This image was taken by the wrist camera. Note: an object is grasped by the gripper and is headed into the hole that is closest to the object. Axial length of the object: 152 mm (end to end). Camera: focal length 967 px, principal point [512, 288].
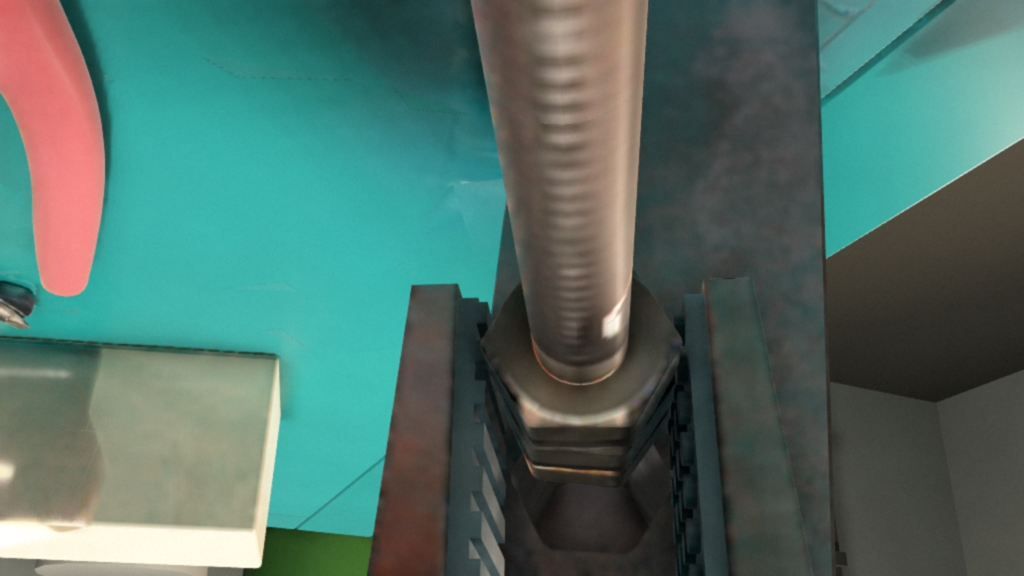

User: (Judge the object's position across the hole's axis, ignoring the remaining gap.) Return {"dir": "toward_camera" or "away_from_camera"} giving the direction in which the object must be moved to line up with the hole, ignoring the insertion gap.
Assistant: {"dir": "toward_camera"}

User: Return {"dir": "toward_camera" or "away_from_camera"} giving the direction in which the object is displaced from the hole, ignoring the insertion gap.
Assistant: {"dir": "away_from_camera"}

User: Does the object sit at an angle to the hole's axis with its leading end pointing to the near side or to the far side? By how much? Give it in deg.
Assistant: Far side, 1 degree

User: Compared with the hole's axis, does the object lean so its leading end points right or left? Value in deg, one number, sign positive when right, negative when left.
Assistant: 0
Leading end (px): [584, 414]
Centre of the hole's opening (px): [591, 478]
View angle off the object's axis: 18 degrees
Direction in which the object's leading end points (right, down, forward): [0.09, 0.42, 0.90]
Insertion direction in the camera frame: [0.08, 0.43, 0.90]

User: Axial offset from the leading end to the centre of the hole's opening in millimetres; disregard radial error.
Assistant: Hard to tell when looking along the axis: probably 13 to 26 mm. A look from the side would settle it.
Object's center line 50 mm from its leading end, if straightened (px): [576, 183]
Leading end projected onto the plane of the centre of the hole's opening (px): [586, 453]
